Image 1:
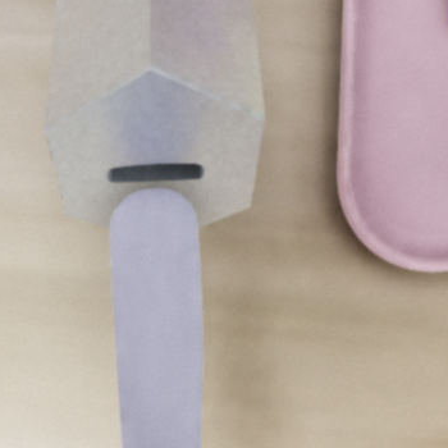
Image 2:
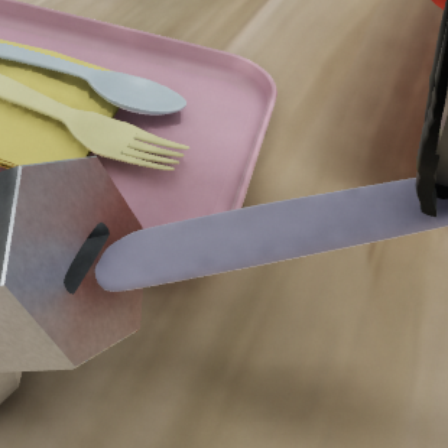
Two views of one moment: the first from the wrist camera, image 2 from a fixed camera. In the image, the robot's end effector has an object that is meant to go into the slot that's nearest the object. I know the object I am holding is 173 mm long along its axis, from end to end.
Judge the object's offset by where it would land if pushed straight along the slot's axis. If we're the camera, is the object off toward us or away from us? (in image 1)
away from us
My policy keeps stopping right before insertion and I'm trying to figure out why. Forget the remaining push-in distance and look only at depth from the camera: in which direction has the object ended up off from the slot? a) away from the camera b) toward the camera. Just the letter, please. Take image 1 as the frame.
a
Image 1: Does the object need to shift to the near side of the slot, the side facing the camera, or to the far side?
near
